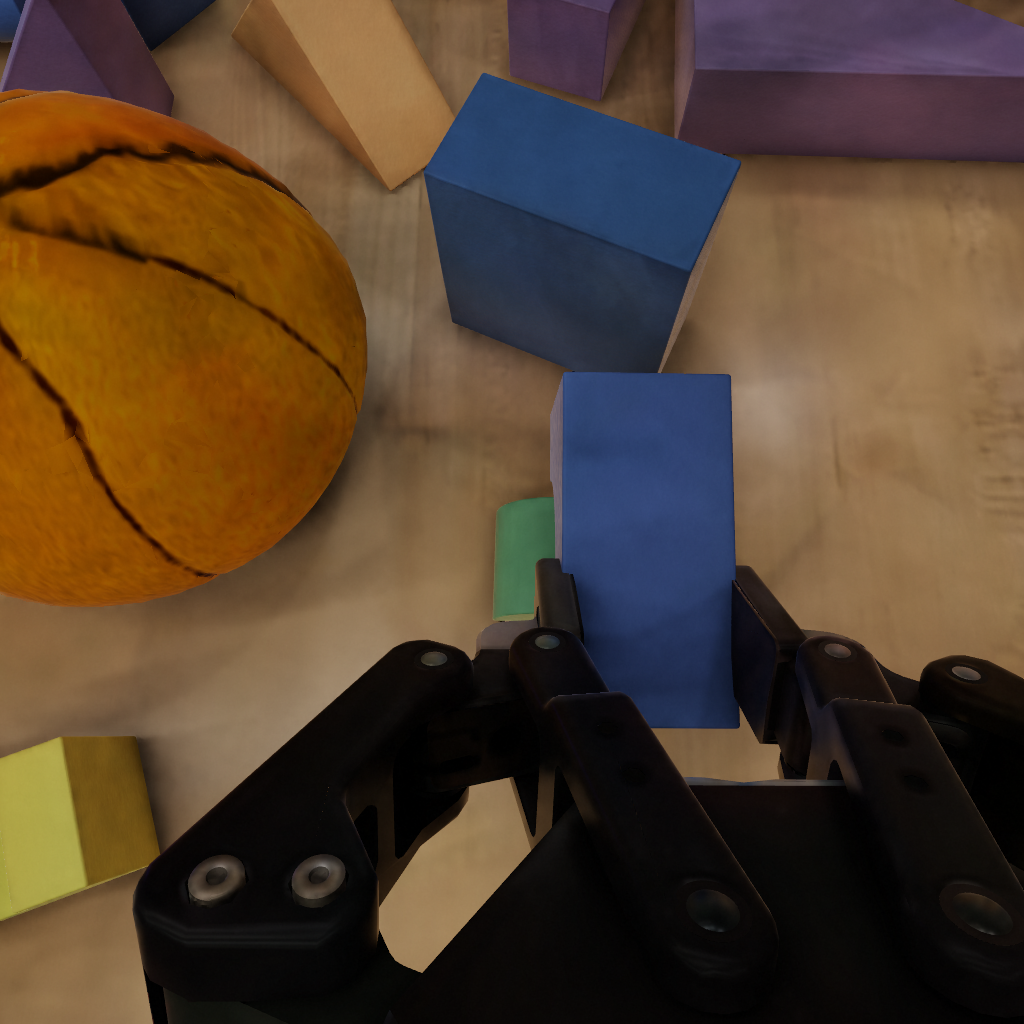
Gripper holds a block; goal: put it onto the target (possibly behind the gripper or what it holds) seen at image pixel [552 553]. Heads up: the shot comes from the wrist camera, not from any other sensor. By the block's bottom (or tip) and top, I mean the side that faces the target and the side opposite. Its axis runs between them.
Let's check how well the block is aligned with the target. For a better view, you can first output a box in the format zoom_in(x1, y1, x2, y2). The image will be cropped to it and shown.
zoom_in(410, 330, 880, 800)
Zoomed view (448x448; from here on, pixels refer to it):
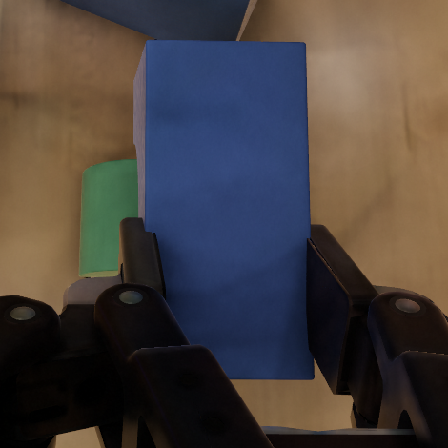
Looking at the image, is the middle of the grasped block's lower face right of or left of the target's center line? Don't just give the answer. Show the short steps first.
Bottom at (199, 214), target at (135, 212)
Gap along the axis ≈ 25.3 mm
Pushed straight on, it lands at (190, 233)
Its miss has a component of 54.3 px right
Scale that way ≈ 3.25 px/mm
Offset = 54.3 / 3.25 = 16.7 mm
Answer: right
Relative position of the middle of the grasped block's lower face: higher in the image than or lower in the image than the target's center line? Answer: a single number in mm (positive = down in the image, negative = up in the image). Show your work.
Bottom at (199, 214), target at (135, 212)
Gap along the axis ≈ 25.3 mm
Pushed straight on, it lands at (190, 233)
Its miss has a component of 21.0 px down in the image
Scale that way ≈ 3.17 px/mm
Offset = 21.0 / 3.17 = 6.6 mm
Answer: 6.6
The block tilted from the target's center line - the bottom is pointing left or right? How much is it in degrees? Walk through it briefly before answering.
Bottom at (199, 214)
30 mm back along its center line: (221, 208)
If it were straight, that would be at (213, 184)
The difference has a component of 7.4 px right
At about 4.33 px/mm, that's 7.4 / 4.33 = 1.7 mm
Its top leans asin(1.7 / 30) = 3° that way, so its bottom points left
Answer: 3 degrees left
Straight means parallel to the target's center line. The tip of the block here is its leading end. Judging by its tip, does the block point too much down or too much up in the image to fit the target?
up
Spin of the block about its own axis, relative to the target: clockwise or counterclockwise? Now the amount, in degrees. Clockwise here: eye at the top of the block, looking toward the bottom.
0 degrees
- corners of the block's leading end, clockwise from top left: (133, 79), (263, 81), (268, 354), (132, 353)
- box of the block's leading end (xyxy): [132, 79, 268, 354]
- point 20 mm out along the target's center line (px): (137, 196)
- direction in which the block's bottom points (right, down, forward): [-0.03, 0.11, 0.99]
